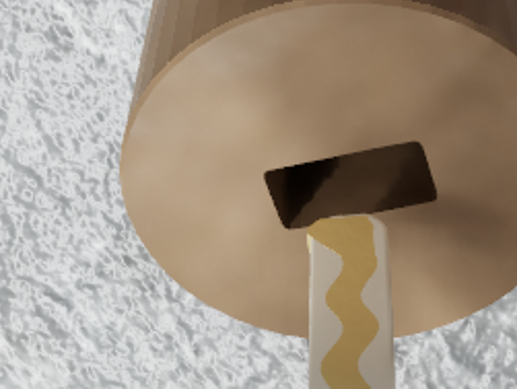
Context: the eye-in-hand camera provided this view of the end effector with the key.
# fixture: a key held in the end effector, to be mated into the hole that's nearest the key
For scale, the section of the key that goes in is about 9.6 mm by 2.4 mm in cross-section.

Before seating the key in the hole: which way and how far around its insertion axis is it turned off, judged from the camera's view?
clockwise 10°
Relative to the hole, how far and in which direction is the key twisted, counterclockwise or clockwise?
It's twisted 10° clockwise.
